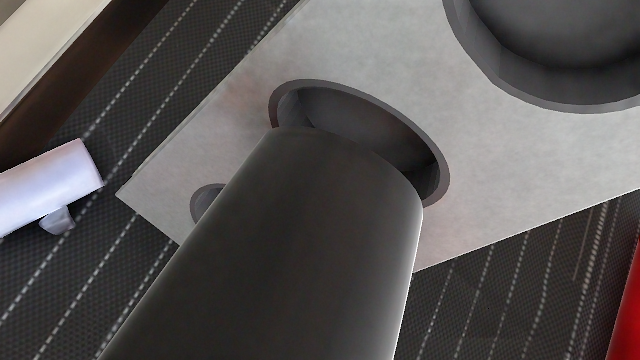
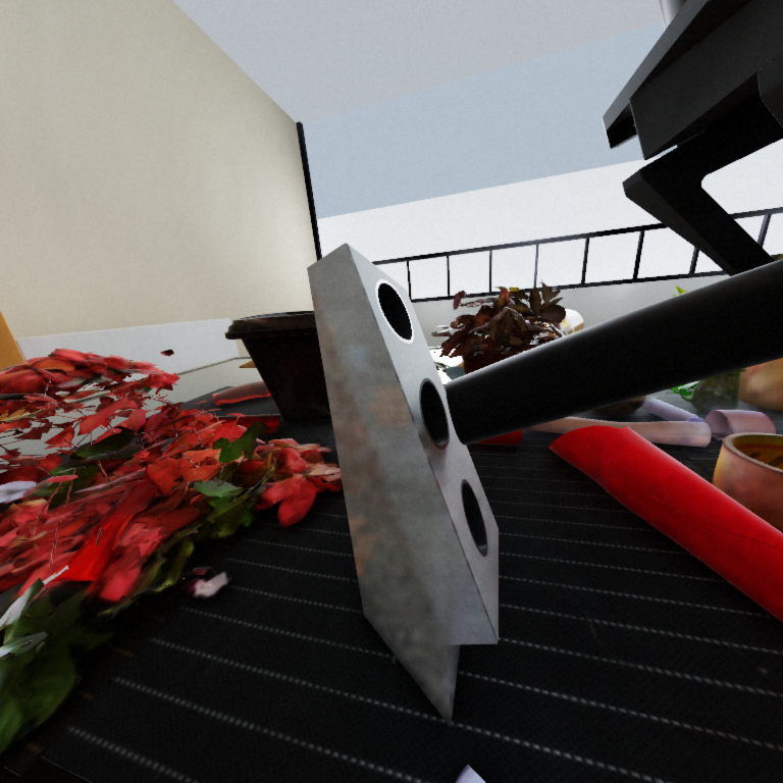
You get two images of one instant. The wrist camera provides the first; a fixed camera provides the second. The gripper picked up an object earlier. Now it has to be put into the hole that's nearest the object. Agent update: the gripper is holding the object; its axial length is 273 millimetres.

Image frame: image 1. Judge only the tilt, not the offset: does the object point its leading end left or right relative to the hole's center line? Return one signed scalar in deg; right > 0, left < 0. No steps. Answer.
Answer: 1
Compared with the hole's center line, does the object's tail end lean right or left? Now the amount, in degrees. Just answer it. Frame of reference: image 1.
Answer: 1° left
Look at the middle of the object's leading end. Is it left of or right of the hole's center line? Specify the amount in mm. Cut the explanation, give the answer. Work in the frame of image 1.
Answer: 0 mm
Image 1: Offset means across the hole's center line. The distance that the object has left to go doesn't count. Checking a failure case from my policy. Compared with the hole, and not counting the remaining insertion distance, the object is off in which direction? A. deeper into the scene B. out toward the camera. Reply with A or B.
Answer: A
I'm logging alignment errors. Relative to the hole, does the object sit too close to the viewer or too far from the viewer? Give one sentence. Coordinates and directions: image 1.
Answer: It sits too far from the viewer.
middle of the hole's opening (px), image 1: [355, 149]
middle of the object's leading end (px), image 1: [341, 183]
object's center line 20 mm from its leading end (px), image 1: [314, 241]
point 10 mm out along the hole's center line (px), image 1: [345, 174]
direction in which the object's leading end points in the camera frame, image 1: [0.32, -0.63, 0.71]
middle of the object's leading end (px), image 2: [456, 412]
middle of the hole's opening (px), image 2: [434, 411]
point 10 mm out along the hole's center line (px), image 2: [453, 405]
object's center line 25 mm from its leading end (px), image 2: [507, 395]
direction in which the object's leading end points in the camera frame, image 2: [-0.86, 0.34, 0.39]
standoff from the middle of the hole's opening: 9 mm
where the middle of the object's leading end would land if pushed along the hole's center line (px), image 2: [438, 418]
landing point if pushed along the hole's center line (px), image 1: [350, 160]
